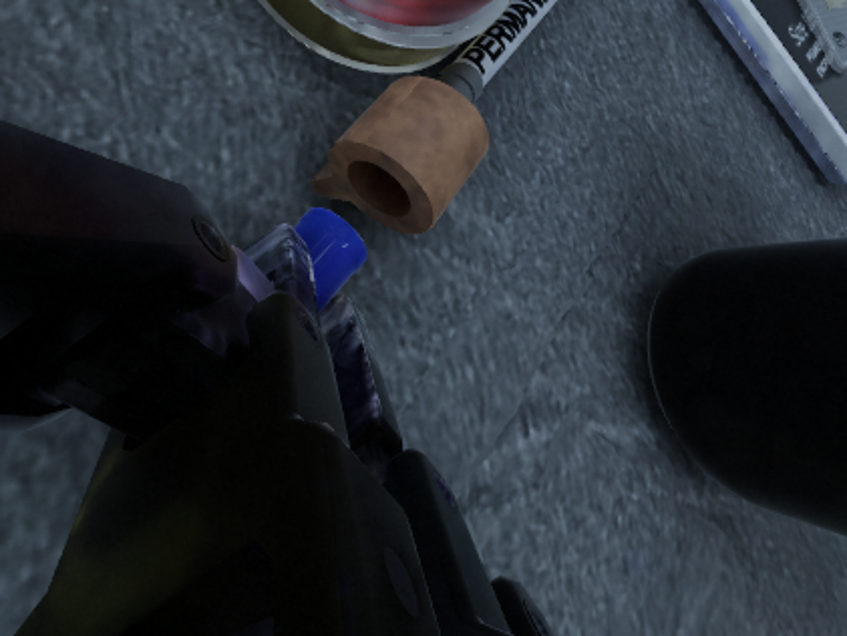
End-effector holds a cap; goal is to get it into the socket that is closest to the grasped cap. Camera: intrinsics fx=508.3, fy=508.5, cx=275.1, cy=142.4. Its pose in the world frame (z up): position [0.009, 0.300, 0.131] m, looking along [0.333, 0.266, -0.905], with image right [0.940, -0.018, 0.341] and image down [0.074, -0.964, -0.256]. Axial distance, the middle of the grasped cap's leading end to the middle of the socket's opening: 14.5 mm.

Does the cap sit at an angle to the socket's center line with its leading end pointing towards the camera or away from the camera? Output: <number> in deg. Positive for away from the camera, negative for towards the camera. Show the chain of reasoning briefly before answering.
Leading end at (338, 232)
10 mm back along its center line: (310, 263)
If it were straight, that would be at (311, 264)
The difference has a component of 0.1 px towards the camera
At about 1.4 px/mm, that's 0.1 / 1.4 = 0.1 mm
Its back end leans asin(0.1 / 10) = 1° that way, so its leading end points away from the camera
=> +1

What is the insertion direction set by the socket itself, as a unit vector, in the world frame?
[0.71, 0.71, 0.00]

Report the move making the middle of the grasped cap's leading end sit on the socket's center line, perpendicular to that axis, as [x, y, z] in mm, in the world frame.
[-0.1, 0.1, 1.7]

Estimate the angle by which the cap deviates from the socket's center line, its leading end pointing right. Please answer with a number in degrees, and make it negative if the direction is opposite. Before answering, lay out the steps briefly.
Leading end at (338, 232)
10 mm back along its center line: (310, 263)
If it were straight, that would be at (311, 264)
The difference has a component of 0.8 px left
At about 4.58 px/mm, that's 0.8 / 4.58 = 0.2 mm
Its back end leans asin(0.2 / 10) = 1° that way, so its leading end points right
=> +1

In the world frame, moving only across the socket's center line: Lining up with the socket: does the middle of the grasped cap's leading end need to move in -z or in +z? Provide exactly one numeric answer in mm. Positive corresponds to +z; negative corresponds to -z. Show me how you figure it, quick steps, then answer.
Move right ≈ 0.4 mm, along [0.68, -0.68, 0.28]
Move away from the camera ≈ -1.7 mm, along [0.20, -0.20, -0.96]
z: 0.4 × 0.28 + -1.7 × -0.96 = 1.7 mm
=> +1.7

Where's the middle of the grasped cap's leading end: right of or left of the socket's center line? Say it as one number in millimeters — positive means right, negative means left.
-0.4

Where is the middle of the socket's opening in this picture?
(377, 189)

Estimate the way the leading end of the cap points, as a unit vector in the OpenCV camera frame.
[0.66, -0.62, 0.42]

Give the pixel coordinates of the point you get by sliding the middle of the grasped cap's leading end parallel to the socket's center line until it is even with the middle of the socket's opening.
(374, 190)
